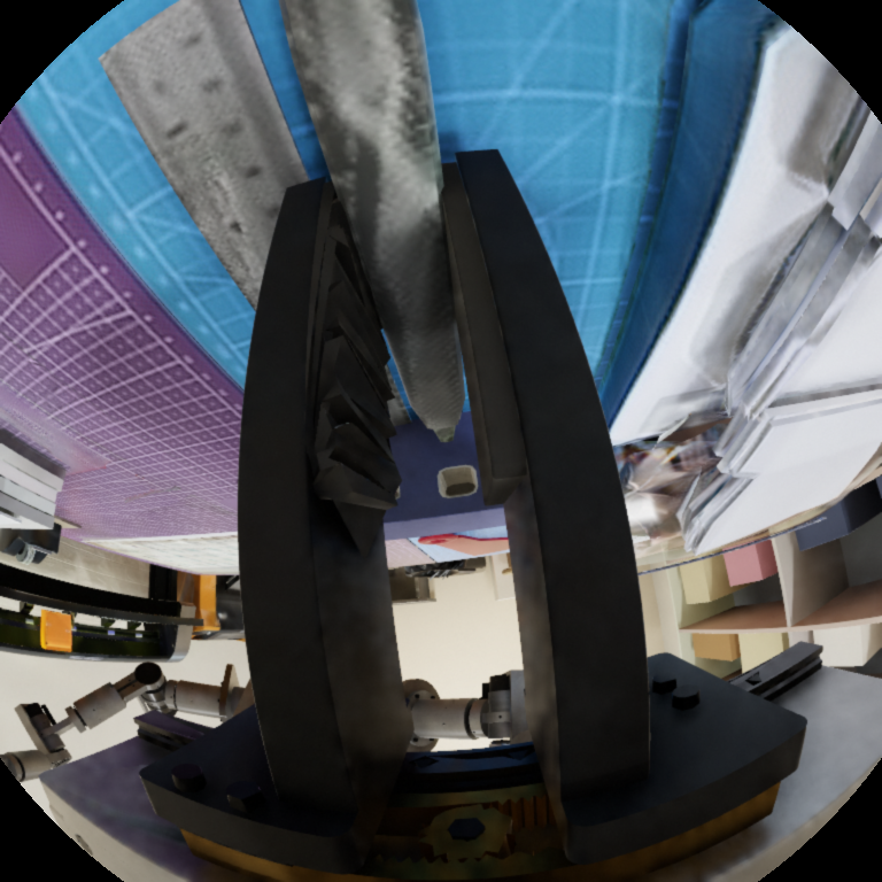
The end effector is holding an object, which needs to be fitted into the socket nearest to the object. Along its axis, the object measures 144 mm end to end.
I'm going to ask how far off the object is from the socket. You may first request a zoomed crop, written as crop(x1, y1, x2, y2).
crop(320, 380, 510, 570)
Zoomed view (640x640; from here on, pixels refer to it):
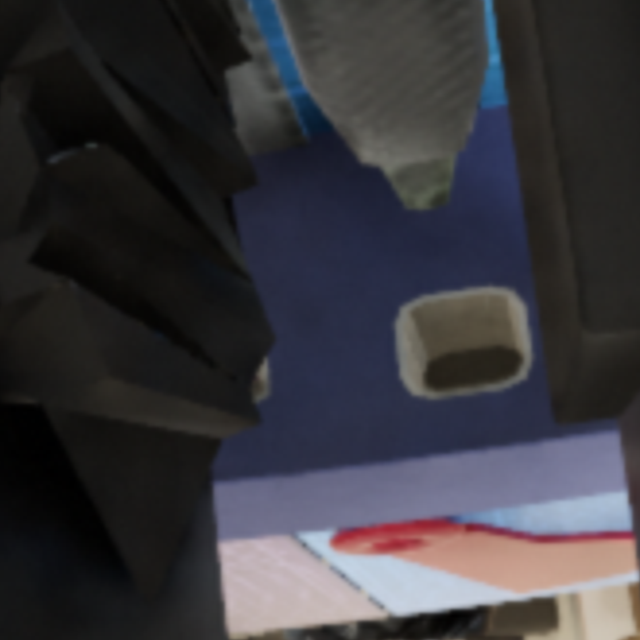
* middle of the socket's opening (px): x=463, y=341
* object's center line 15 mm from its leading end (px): x=411, y=132
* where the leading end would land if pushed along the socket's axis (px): x=446, y=270
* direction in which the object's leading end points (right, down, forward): [0.11, 0.41, 0.91]
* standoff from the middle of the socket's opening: 16.7 mm

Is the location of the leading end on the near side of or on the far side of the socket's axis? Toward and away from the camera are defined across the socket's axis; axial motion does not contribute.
far side

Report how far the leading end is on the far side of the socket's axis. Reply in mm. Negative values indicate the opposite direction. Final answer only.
8.3
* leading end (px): x=427, y=205
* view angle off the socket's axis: 19 degrees

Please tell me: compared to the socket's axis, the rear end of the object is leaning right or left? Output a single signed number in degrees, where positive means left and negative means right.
-1

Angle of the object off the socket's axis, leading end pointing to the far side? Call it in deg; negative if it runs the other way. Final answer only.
1
